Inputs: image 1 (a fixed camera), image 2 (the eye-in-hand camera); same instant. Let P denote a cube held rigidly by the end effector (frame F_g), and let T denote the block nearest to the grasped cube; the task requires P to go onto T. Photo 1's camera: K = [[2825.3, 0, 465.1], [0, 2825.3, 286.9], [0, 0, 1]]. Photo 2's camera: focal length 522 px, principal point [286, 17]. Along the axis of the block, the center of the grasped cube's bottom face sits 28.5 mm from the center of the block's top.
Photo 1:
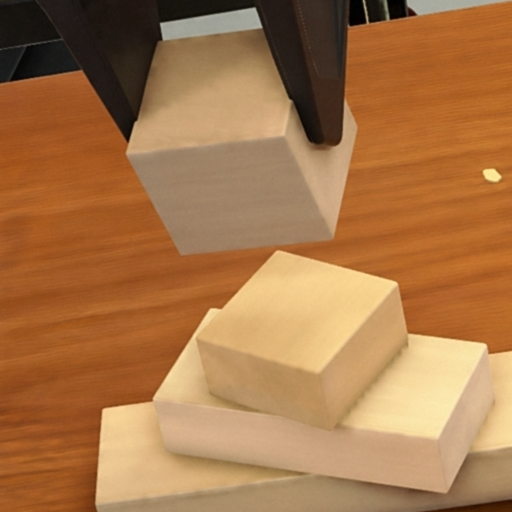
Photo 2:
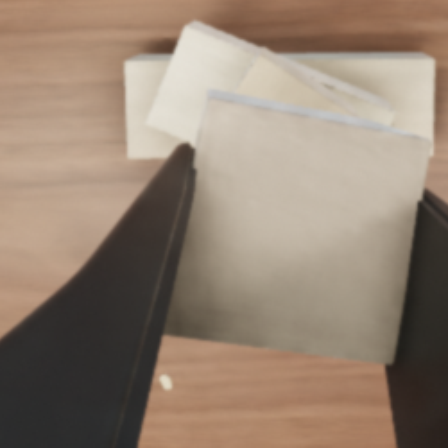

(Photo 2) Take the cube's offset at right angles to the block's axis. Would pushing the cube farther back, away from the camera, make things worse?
No

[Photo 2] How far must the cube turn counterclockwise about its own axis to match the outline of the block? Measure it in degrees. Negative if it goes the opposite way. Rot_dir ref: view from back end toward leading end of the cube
-21

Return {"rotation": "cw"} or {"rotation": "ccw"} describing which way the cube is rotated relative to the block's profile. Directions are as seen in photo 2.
{"rotation": "ccw"}

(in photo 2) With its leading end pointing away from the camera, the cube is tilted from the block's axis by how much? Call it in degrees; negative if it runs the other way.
9

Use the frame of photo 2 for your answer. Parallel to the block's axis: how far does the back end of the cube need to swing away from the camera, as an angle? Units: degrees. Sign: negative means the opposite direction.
9

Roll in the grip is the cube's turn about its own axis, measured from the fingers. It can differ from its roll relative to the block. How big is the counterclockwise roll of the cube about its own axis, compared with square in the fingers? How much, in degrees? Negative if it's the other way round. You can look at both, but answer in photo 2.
-2

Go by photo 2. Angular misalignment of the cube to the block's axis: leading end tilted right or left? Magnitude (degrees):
left, 8°
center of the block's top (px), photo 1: [296, 308]
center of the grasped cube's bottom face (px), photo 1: [270, 191]
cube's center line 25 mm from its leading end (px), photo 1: [224, 97]
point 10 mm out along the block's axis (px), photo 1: [287, 267]
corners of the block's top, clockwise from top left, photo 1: [276, 247], [400, 280], [318, 373], [192, 336]
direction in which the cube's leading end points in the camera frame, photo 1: [0.28, 0.64, 0.71]
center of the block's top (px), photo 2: [276, 138]
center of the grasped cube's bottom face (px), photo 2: [273, 183]
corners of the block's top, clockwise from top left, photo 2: [259, 52], [363, 120], [293, 223], [190, 157]
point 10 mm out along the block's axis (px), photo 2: [275, 152]
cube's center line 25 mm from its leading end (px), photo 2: [298, 227]
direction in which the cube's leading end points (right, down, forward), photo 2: [-0.16, 0.08, 0.98]
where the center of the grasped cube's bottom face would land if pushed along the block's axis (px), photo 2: [276, 136]
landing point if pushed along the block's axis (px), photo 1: [296, 310]

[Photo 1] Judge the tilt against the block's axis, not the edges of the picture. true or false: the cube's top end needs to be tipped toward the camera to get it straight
false

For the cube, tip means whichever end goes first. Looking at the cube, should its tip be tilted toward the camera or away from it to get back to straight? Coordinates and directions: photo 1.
toward
